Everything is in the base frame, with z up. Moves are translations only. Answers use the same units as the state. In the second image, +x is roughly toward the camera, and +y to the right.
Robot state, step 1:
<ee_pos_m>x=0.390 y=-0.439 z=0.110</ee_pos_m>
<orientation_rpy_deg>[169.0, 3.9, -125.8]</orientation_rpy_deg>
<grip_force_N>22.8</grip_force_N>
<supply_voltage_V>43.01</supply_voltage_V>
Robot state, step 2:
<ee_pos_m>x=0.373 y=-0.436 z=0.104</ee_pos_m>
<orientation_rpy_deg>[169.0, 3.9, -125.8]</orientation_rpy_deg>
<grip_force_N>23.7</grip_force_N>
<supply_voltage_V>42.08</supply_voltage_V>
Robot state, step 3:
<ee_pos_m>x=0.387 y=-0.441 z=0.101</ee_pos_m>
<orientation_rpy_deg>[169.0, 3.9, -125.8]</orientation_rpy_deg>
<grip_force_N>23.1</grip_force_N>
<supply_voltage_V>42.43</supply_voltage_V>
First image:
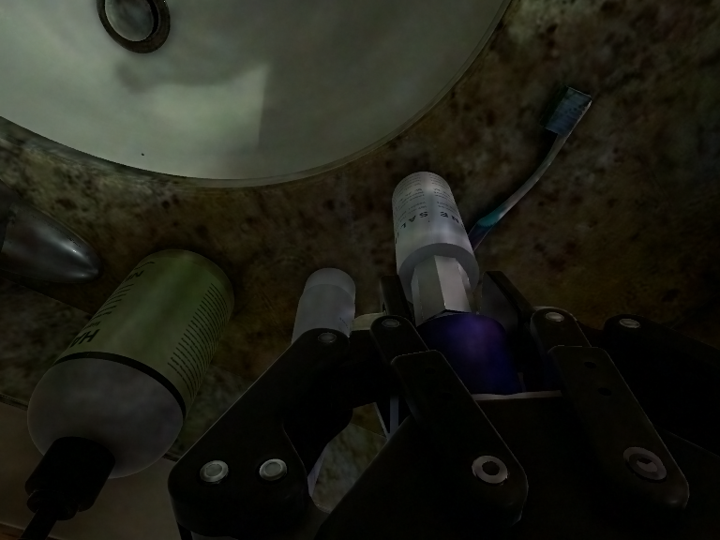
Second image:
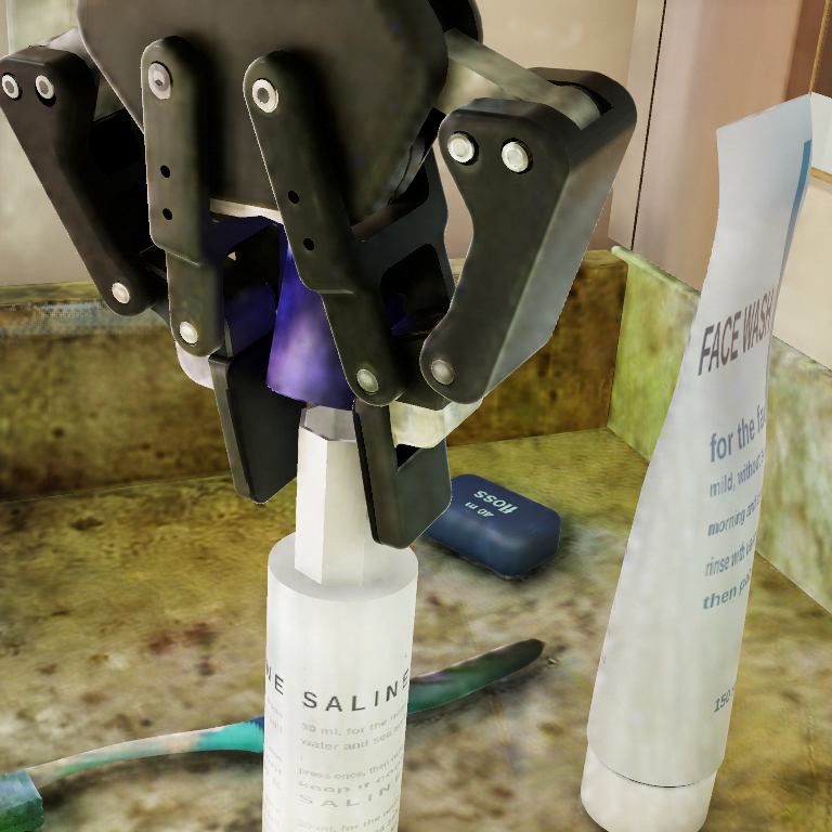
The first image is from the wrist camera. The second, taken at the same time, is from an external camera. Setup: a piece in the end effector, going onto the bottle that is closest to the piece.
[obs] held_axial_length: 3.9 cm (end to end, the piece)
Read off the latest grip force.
23.1 N
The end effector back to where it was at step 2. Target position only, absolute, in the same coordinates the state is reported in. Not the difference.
x=0.373 y=-0.436 z=0.104
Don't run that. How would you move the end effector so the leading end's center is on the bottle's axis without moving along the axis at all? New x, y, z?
x=0.385 y=-0.440 z=0.101
